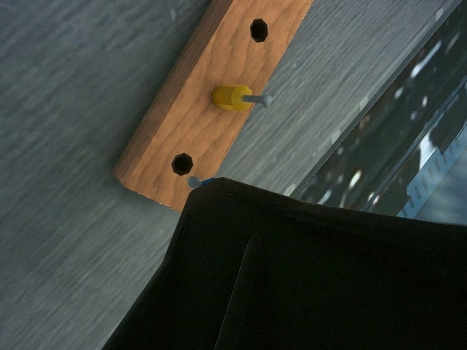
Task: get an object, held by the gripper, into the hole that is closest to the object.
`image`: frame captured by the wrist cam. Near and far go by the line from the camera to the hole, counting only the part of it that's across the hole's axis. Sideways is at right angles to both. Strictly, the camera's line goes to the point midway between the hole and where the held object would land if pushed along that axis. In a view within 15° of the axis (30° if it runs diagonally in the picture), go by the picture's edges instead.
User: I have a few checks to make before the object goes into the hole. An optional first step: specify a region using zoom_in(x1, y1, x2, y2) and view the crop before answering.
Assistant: zoom_in(120, 130, 220, 230)
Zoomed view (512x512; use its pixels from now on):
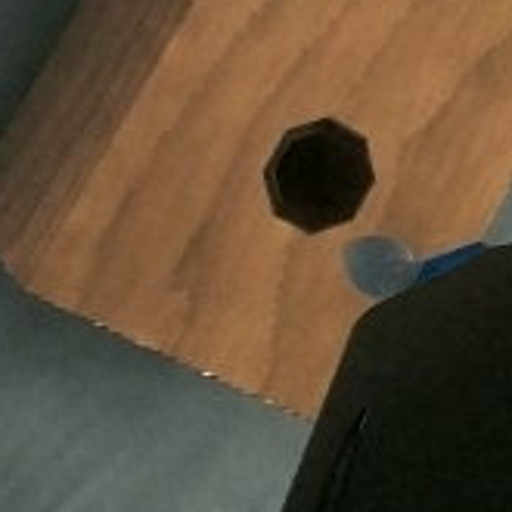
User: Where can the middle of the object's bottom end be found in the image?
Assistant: (351,250)
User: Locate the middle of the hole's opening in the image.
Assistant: (319,176)
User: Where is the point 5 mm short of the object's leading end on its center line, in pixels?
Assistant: (381,267)
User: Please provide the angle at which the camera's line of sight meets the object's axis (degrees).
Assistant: 28°
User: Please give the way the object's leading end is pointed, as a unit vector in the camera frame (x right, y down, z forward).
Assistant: [-0.53, -0.23, 0.82]
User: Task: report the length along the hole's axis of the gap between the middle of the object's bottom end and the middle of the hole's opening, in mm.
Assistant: 13.9 mm
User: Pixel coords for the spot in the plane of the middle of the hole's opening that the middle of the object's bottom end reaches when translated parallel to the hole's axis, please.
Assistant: (280,206)
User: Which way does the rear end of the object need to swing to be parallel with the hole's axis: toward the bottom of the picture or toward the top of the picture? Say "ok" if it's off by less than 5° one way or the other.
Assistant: ok
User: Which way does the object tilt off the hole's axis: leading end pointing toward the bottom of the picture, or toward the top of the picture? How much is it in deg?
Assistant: down, 1°
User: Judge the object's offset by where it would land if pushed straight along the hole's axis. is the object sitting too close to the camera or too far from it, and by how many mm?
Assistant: too close to the camera, 1.6 mm
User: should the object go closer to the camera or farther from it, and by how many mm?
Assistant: farther from the camera, 1.6 mm
